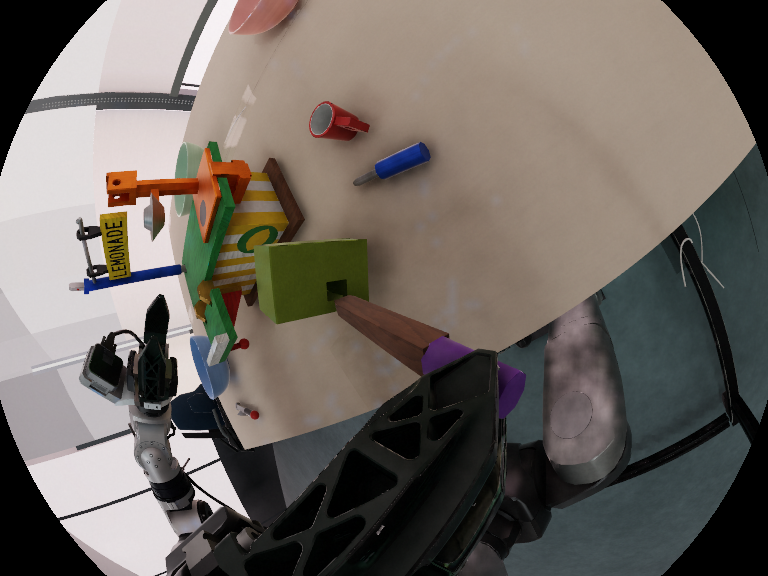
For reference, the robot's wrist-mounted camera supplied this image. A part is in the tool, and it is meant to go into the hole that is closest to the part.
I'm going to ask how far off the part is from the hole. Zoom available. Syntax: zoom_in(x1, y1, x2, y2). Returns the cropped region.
zoom_in(300, 230, 410, 340)
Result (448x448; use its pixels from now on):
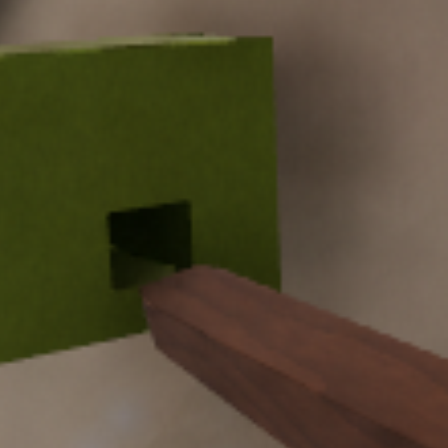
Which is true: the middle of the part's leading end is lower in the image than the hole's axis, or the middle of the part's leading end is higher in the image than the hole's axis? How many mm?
lower, 6 mm
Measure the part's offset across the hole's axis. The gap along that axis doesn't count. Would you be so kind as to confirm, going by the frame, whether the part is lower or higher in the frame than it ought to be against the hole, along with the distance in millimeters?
Lower, 6 mm
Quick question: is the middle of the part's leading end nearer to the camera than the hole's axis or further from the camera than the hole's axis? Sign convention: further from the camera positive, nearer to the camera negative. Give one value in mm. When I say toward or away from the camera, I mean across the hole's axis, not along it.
0
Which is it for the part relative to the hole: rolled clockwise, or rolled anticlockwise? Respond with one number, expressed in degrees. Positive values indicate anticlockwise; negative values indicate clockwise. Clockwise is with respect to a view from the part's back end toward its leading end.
12
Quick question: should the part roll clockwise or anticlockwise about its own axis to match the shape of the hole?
clockwise
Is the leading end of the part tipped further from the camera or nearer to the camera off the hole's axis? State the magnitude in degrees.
further, 4°
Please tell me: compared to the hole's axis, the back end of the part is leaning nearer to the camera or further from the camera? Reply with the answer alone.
nearer
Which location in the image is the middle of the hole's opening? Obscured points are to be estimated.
(151, 245)
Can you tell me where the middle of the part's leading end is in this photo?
(172, 298)
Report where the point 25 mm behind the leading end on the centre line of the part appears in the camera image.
(264, 351)
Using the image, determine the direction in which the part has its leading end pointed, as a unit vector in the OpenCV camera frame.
[-0.55, -0.20, 0.81]
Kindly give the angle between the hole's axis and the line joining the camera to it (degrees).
31°
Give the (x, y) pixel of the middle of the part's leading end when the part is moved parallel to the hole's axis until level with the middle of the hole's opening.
(136, 284)
